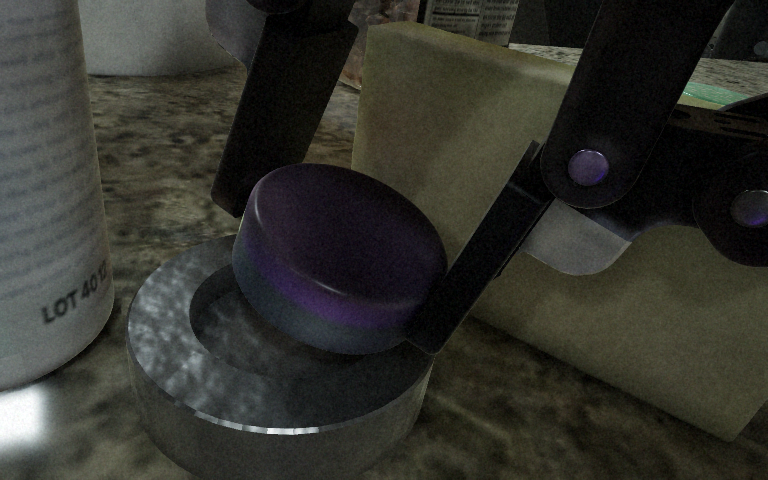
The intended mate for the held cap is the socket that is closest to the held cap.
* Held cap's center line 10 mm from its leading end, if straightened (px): [337, 231]
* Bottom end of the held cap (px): [331, 274]
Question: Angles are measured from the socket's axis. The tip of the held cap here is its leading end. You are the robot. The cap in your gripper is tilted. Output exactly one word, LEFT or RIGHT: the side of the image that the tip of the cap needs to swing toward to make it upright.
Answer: RIGHT
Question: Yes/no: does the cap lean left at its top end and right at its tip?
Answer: no
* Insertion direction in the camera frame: [-0.16, 0.84, 0.51]
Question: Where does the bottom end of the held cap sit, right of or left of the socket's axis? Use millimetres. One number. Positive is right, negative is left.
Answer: 7.5
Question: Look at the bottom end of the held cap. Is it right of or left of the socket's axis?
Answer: Right
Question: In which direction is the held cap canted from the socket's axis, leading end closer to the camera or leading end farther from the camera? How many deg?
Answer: Farther, 7°
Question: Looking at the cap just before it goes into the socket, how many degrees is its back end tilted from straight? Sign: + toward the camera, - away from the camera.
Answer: +7°
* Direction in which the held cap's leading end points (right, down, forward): [-0.39, 0.73, 0.57]
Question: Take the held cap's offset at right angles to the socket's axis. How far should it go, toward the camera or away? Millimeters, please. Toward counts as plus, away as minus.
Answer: -3.5 mm
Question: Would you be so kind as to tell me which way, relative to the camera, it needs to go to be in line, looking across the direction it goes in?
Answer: Away from the camera
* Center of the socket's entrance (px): [291, 306]
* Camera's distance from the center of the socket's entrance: 11.8 cm
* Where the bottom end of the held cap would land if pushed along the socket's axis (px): [325, 320]
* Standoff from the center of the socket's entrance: 12.0 mm
